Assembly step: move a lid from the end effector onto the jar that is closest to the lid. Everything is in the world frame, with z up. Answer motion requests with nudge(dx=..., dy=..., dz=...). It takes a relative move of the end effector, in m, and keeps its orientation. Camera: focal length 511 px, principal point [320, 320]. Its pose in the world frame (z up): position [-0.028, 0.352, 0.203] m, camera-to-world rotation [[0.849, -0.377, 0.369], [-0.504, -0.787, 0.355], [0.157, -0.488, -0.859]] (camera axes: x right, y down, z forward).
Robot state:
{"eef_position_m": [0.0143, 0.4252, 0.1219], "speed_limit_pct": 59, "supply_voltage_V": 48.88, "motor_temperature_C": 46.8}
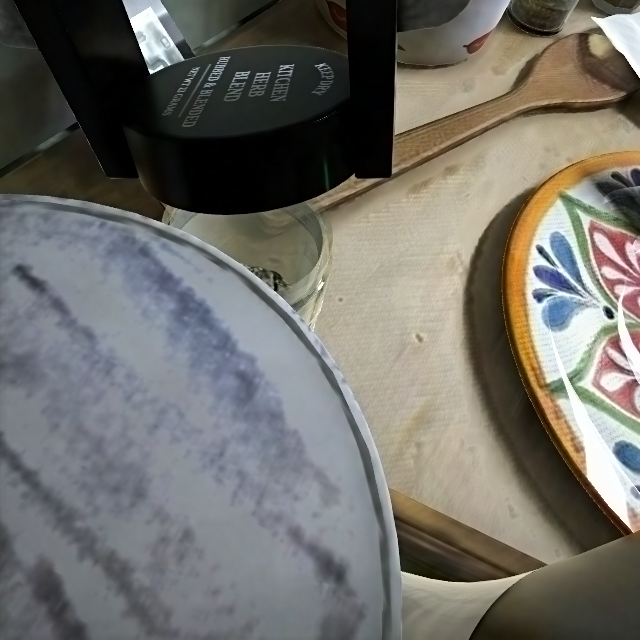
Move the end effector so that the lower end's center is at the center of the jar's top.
nudge(dx=-0.0001, dy=0.0003, dz=-0.0258)
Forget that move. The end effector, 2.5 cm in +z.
nudge(dx=0.0000, dy=0.0000, dz=0.0250)
